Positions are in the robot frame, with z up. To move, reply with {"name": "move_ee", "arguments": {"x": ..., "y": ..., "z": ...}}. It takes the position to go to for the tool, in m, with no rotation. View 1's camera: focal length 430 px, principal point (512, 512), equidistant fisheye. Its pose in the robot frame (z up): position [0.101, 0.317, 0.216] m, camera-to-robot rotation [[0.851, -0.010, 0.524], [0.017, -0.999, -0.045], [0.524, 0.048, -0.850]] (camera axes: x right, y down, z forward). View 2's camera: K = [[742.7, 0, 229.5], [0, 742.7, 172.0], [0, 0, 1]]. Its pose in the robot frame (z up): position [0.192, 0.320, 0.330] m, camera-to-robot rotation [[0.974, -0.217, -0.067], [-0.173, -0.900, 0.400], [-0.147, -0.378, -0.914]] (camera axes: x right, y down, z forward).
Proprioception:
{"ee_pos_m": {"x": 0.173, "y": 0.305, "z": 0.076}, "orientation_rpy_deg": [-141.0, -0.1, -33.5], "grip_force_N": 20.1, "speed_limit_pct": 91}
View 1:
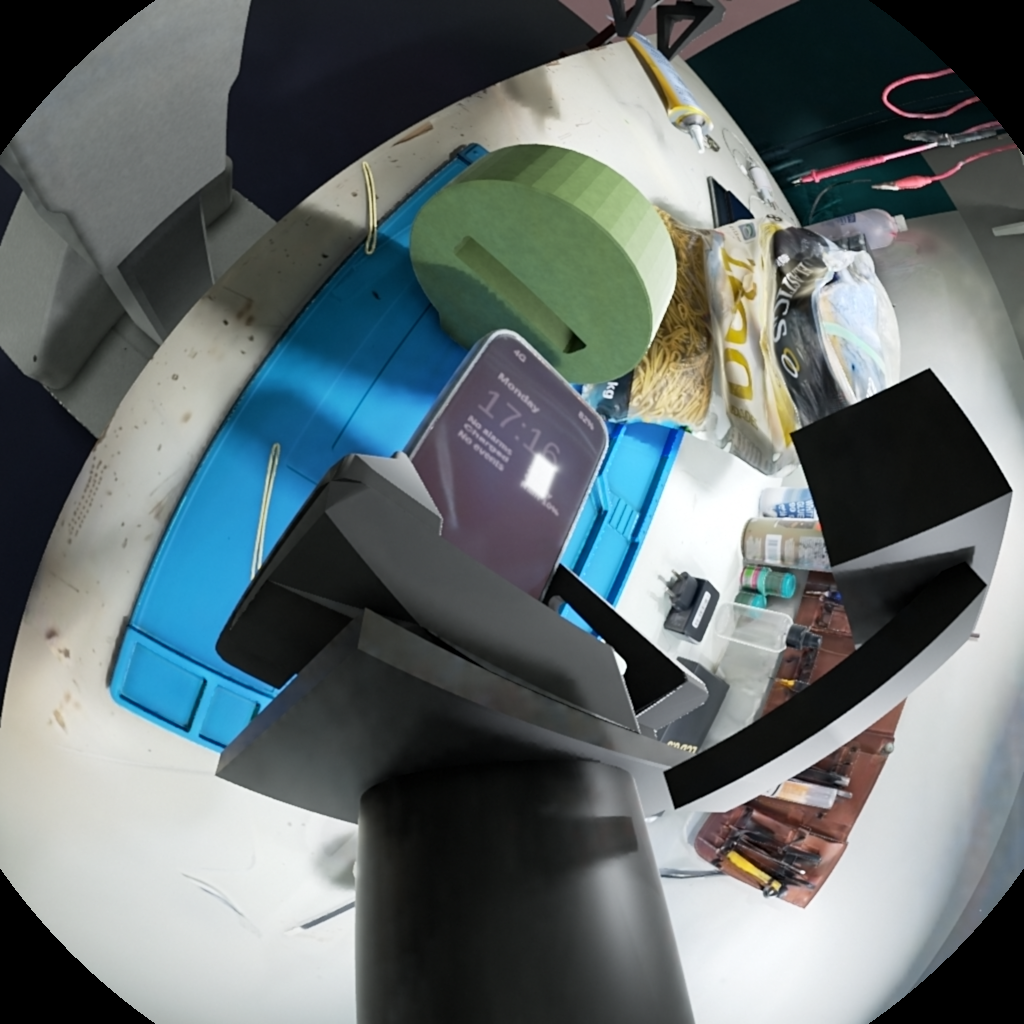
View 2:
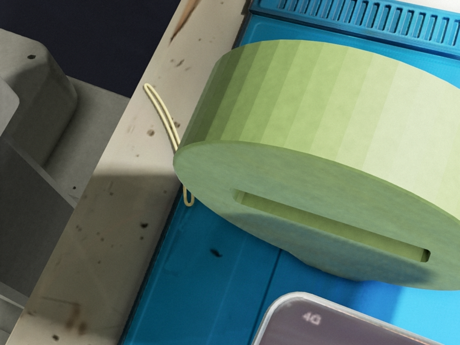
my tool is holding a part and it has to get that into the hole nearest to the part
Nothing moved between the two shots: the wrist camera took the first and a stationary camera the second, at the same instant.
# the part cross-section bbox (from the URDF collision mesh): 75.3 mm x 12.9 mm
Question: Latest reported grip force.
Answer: 20.1 N
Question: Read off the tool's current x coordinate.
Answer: 0.173 m
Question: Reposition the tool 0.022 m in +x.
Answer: {"name": "move_ee", "arguments": {"x": 0.195, "y": 0.305, "z": 0.076}}
